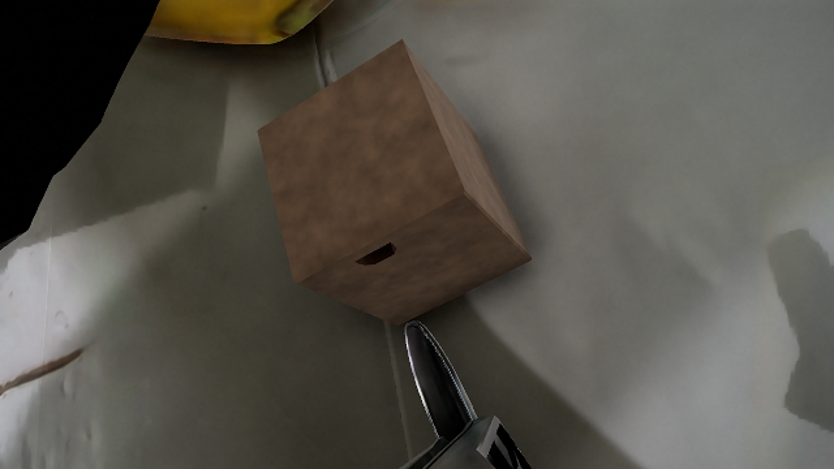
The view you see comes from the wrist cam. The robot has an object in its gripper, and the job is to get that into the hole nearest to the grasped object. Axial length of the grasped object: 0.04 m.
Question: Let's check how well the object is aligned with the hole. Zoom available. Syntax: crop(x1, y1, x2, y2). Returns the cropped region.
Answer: crop(220, 99, 590, 469)
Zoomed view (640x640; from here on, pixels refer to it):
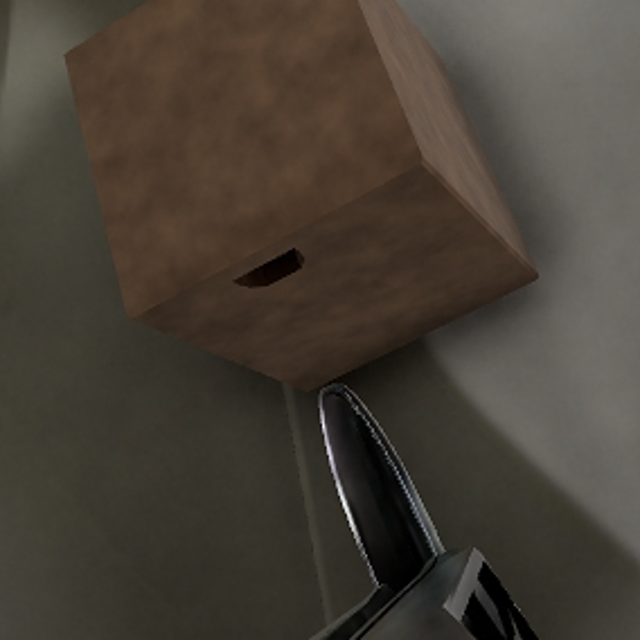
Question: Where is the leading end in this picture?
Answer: (335, 387)
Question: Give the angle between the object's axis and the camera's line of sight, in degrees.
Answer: 77°
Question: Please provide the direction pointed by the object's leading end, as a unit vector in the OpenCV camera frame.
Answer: [-0.39, -0.85, 0.34]
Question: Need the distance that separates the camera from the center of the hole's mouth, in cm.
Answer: 12.9 cm
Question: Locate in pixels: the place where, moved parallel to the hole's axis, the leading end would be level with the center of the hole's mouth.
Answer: (283, 230)
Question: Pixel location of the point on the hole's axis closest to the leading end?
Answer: (321, 420)
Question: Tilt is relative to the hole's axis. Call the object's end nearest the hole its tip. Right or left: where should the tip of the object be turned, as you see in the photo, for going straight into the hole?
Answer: right
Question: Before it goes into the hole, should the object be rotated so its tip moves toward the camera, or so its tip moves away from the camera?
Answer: It should be rotated so its tip moves away from the camera.
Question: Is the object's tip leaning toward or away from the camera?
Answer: It's leaning toward the camera.
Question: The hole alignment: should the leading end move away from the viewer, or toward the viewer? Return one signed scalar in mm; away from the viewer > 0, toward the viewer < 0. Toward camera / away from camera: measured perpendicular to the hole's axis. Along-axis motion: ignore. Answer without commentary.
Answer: 8.8
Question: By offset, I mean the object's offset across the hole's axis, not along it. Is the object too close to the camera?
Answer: Yes.
